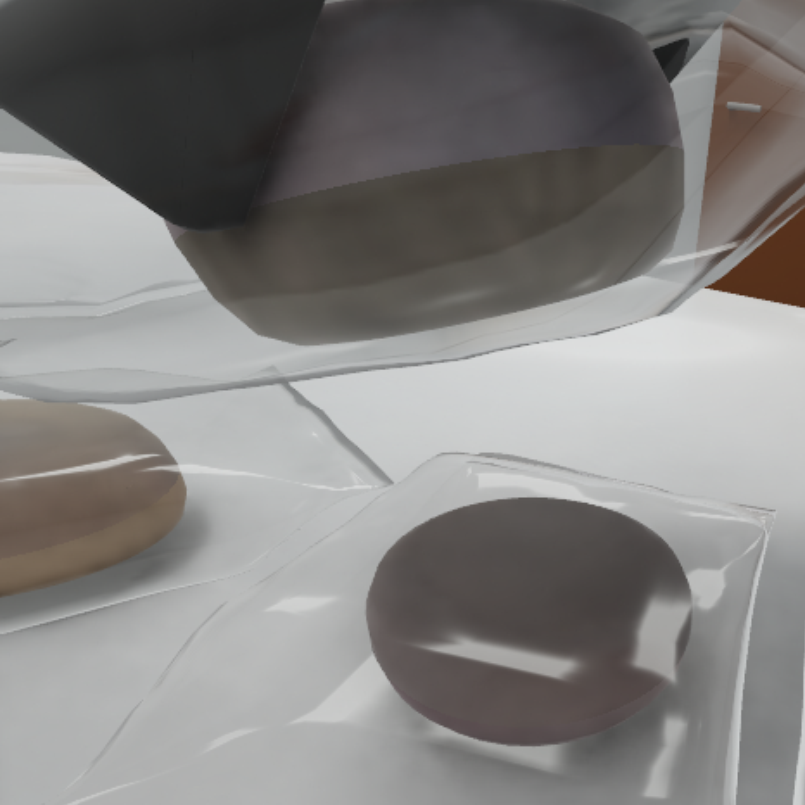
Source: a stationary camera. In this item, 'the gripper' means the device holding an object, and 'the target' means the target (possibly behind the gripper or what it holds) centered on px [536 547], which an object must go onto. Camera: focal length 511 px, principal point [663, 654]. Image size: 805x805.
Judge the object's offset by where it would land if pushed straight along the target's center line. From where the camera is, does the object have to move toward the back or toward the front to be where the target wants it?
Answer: front

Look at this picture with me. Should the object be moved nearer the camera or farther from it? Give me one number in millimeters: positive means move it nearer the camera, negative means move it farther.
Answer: +5.6 mm

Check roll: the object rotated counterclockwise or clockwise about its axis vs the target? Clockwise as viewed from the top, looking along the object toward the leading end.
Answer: Clockwise

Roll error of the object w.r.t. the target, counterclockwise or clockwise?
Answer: Clockwise

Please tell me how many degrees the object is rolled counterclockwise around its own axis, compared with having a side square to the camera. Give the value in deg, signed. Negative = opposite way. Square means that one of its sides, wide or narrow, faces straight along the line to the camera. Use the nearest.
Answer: -32

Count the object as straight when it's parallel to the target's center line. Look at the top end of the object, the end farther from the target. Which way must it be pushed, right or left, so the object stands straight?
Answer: Right

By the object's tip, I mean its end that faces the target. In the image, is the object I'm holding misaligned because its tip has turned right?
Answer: Yes

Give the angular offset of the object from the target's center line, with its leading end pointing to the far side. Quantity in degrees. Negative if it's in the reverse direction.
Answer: -8

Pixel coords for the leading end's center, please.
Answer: [483, 328]

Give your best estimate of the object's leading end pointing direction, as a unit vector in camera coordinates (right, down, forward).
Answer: [0.15, 0.76, 0.63]

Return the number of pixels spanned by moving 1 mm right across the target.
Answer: 8.3

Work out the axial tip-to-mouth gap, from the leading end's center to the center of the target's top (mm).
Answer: 22.0 mm

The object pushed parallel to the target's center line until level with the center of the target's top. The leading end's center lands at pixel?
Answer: [506, 525]

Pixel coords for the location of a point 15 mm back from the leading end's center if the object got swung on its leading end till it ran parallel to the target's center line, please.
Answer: [457, 109]
